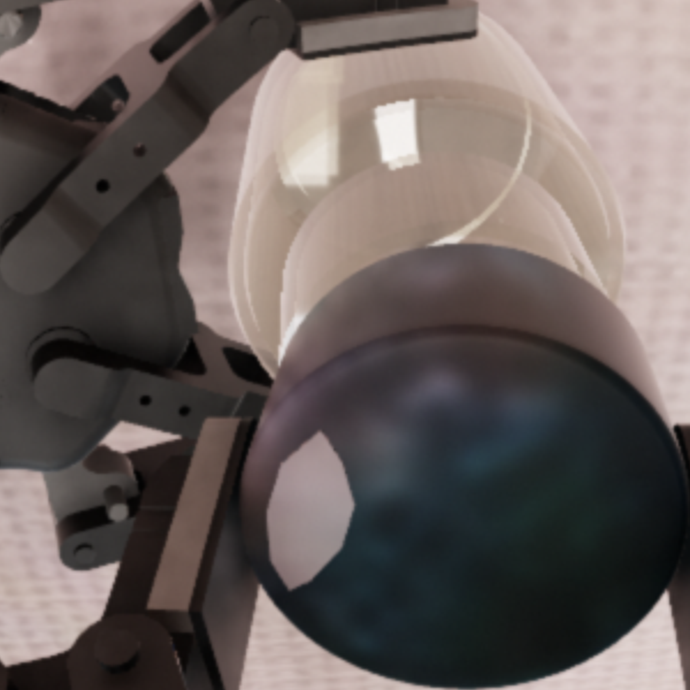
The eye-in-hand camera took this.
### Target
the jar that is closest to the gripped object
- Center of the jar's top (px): [453, 377]
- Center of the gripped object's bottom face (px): [465, 424]
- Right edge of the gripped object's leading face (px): [657, 395]
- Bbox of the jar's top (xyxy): [278, 219, 622, 506]
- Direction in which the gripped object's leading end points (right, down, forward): [0.01, -0.56, 0.83]
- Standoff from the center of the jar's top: 8.3 mm
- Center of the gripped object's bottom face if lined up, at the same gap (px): [460, 409]
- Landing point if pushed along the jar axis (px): [458, 393]
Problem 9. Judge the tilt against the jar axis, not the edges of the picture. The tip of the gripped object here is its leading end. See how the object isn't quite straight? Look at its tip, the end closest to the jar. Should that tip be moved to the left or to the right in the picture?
Left
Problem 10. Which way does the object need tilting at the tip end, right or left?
Left
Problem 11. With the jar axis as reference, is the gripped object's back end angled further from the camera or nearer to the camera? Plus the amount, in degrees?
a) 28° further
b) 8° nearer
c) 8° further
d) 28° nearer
b
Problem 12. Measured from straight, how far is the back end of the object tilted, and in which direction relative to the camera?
8°, toward the camera
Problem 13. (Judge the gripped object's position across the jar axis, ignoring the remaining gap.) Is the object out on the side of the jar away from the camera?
Yes
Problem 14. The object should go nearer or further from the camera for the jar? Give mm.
Nearer, 3.2 mm.
